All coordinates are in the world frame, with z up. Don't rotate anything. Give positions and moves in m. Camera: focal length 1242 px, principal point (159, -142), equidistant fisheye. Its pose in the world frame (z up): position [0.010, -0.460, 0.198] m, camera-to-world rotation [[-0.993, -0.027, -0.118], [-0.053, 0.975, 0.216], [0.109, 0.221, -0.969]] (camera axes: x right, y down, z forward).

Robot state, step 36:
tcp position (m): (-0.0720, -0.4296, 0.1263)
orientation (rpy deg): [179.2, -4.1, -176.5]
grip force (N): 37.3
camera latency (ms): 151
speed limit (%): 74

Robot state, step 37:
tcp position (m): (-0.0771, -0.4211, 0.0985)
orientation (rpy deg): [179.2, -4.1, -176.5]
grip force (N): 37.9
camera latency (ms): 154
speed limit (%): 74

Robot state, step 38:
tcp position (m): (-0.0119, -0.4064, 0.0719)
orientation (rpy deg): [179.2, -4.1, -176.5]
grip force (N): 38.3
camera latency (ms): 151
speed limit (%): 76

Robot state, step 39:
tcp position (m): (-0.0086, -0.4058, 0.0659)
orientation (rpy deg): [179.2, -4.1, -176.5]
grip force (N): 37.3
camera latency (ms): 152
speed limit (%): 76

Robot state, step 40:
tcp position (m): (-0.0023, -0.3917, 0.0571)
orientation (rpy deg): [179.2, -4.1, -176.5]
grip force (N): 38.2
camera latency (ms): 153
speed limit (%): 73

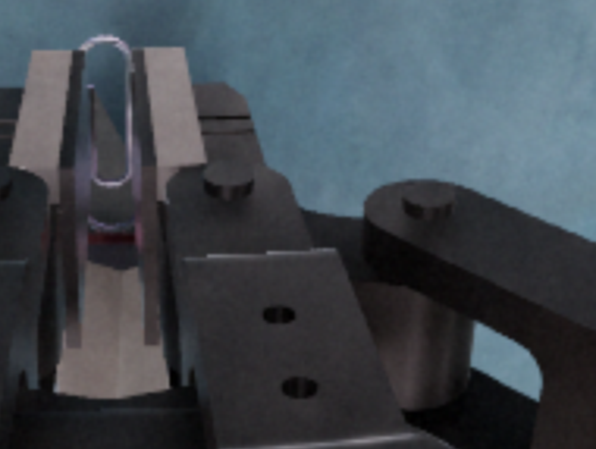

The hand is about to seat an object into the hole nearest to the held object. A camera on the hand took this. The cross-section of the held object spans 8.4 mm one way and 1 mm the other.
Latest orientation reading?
[179.2, -4.1, -176.5]
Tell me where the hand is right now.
(-0.0023, -0.3917, 0.0571)
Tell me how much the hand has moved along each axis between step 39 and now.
(0.0063, 0.0141, -0.0088)
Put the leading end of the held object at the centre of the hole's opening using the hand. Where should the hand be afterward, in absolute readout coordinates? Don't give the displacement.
(-0.0028, -0.3916, 0.0586)
